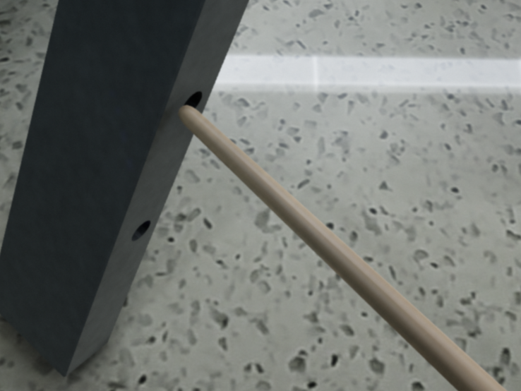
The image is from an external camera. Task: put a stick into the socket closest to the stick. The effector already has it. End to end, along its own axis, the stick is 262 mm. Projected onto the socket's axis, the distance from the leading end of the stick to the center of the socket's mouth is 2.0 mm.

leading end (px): (181, 108)
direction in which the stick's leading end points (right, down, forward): [-0.73, -0.66, 0.18]
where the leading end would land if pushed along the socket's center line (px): (173, 102)
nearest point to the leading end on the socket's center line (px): (199, 109)
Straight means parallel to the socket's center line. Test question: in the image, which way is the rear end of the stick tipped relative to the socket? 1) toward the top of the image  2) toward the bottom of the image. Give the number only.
2
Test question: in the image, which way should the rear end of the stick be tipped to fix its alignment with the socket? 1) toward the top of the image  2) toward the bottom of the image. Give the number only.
1
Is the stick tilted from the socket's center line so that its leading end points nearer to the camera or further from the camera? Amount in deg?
5 degrees nearer
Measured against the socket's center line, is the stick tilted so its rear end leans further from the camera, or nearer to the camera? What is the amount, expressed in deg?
5 degrees further
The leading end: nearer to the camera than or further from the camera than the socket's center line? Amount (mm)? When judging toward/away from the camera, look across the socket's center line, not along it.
7.9 mm nearer
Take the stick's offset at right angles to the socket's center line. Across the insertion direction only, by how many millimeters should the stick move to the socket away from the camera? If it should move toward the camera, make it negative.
+7.9 mm
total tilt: 6 degrees
